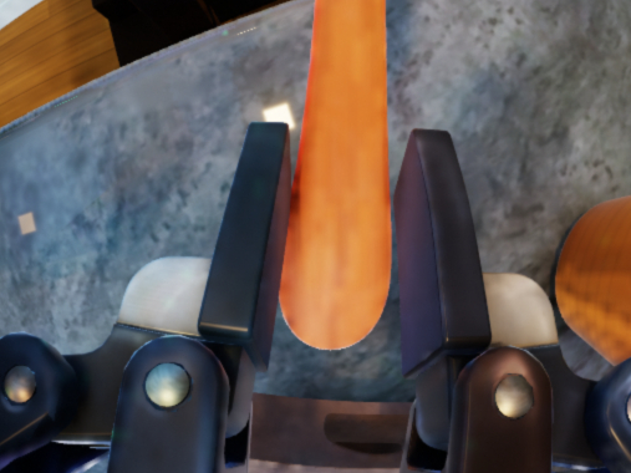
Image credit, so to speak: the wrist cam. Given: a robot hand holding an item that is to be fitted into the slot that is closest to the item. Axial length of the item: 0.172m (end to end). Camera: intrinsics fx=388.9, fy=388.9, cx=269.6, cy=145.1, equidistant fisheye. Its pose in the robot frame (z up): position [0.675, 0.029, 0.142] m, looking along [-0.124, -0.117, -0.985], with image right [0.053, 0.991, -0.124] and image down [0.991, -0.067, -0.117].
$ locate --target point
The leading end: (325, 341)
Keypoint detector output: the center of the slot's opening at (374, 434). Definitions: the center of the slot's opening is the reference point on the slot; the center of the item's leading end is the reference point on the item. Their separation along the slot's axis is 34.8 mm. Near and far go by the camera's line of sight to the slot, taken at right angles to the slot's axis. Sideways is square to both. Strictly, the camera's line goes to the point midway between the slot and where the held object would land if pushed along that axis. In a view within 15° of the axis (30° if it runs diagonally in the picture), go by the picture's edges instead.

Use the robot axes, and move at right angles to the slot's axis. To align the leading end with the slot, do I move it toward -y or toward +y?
+y

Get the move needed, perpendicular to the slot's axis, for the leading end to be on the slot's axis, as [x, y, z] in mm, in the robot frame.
[7.4, 17.8, 7.7]

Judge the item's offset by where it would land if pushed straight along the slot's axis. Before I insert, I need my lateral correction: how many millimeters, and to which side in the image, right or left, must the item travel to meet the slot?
20.4 mm, right

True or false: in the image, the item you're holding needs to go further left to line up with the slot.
False

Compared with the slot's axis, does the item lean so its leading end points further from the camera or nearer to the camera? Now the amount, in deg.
13° nearer

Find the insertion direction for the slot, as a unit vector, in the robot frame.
[0.84, -0.12, -0.53]

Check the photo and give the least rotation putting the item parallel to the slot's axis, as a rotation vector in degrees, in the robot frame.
[2, 14, 0]

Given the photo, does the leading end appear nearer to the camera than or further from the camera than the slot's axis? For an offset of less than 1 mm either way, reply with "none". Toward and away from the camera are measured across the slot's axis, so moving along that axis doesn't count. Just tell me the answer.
Further

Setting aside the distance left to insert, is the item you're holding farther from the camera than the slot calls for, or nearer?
Farther

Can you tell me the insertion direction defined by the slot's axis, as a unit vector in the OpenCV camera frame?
[-0.01, 0.90, 0.43]

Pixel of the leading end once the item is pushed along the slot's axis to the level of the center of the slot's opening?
(313, 404)
